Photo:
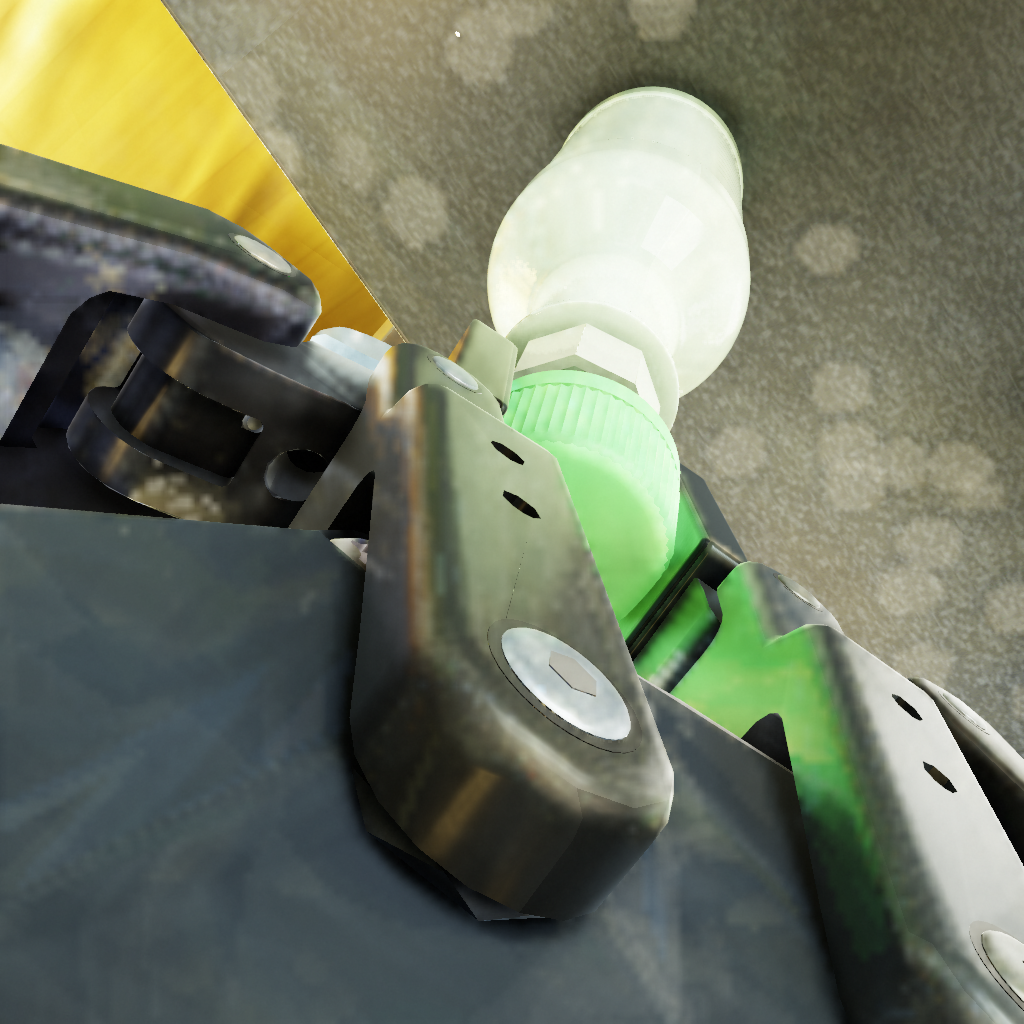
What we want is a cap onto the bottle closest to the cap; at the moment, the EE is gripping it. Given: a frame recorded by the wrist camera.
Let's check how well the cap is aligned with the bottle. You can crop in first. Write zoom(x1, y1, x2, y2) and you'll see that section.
zoom(400, 230, 760, 590)
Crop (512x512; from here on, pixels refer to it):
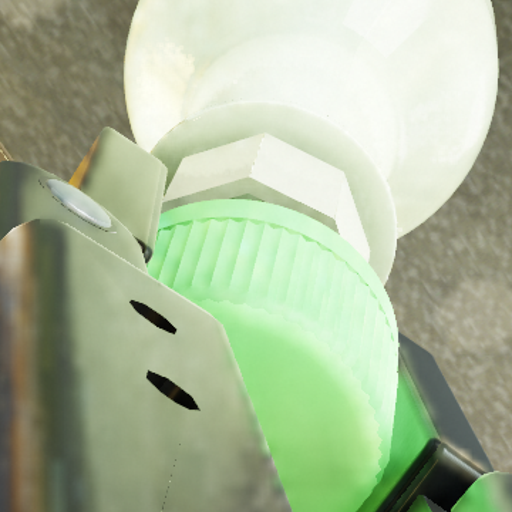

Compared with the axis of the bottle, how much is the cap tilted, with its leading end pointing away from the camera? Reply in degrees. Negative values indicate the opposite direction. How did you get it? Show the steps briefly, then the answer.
If it were straight, the cap would be seen about 27° from end-on
It's seen about 31° from end-on
Its rear end leans 31 - 27 = 4° away from the camera, so its leading end points toward the camera
Final answer: -4
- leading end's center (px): (239, 341)
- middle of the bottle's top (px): (242, 291)
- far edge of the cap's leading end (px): (202, 463)
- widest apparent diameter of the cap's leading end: 314 px
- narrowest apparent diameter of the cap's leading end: 268 px
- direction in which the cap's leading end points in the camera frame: [0.17, -0.54, 0.83]
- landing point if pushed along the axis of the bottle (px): (253, 293)
